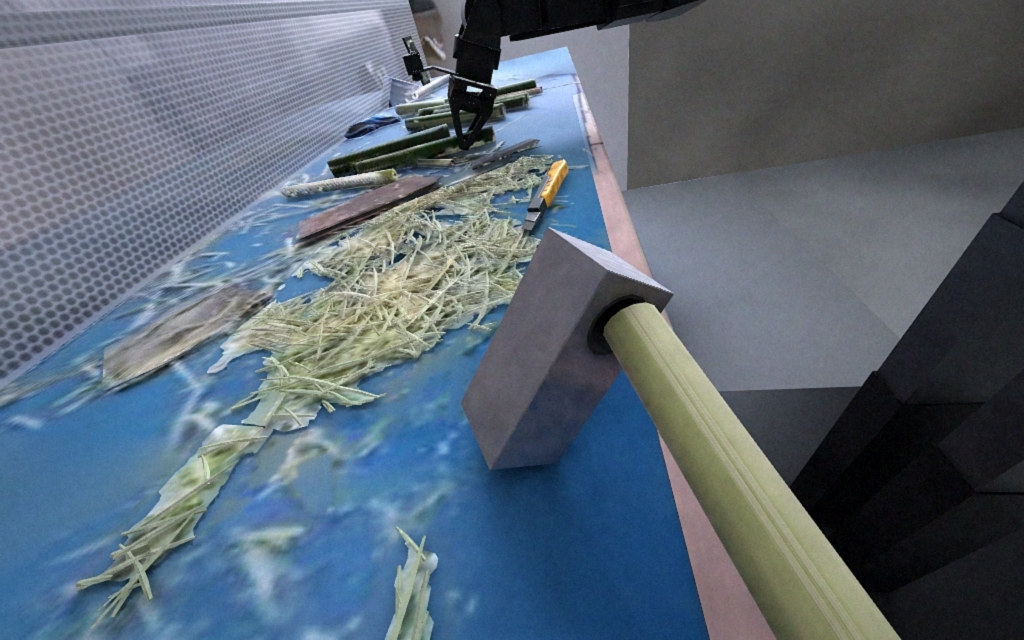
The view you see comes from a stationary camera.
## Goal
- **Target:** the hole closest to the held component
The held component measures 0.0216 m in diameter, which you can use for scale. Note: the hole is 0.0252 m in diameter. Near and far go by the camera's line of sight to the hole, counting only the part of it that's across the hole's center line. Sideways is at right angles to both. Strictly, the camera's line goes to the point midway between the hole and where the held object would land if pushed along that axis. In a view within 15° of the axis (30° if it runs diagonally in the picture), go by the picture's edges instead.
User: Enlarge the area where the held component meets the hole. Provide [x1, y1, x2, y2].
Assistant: [560, 210, 880, 530]
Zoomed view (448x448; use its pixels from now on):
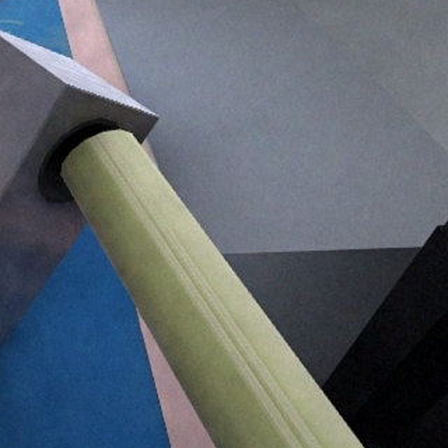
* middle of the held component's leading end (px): [97, 158]
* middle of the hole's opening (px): [80, 162]
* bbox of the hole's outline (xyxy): [43, 123, 117, 198]
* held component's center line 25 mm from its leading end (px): [147, 235]
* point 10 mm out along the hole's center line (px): [105, 184]
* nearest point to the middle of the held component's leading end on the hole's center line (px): [88, 169]
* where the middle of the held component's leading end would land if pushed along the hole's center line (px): [90, 151]
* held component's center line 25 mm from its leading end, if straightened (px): [168, 216]
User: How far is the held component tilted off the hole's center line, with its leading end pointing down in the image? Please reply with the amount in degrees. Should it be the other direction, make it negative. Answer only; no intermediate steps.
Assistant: -15
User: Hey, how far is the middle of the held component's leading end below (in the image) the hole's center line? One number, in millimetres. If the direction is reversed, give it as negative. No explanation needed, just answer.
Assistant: -4
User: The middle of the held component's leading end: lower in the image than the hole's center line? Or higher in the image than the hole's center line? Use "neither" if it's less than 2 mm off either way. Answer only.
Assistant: higher
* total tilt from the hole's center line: 15 degrees
